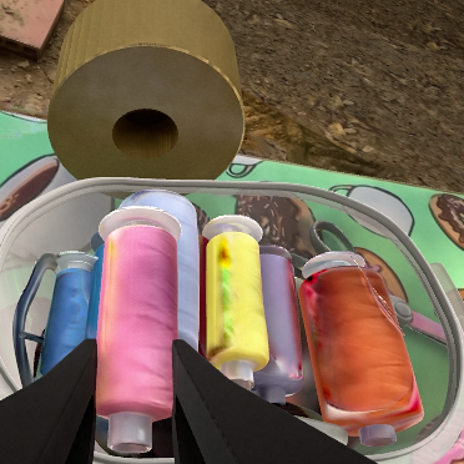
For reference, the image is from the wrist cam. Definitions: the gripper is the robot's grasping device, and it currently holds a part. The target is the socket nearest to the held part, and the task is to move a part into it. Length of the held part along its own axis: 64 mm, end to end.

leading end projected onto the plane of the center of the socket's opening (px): (144, 99)
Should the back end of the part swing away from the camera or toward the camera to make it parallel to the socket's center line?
toward
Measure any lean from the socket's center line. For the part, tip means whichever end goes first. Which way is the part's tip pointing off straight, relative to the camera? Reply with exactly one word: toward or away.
toward
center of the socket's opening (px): (145, 135)
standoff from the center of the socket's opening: 64 mm
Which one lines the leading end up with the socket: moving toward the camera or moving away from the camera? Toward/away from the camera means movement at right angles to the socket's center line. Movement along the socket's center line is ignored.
away
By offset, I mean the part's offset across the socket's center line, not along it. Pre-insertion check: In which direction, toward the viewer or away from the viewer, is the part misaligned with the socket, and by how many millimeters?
Toward the viewer, 17 mm
